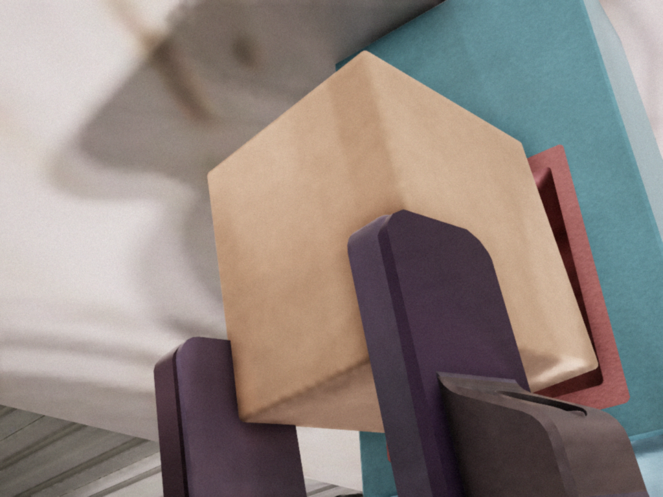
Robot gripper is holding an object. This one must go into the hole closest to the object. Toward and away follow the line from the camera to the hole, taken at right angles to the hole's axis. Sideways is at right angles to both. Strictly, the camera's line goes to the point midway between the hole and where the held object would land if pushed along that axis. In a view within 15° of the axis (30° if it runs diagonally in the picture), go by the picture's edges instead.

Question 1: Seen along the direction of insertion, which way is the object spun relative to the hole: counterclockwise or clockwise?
It's spun counterclockwise.
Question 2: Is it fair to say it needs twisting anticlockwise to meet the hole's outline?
No
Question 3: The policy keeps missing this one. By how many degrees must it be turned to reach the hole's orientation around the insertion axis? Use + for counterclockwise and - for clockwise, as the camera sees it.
-2.2°
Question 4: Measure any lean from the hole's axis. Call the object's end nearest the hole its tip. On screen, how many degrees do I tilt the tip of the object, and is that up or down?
12.4°, down
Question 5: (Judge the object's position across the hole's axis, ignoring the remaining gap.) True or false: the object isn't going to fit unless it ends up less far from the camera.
False
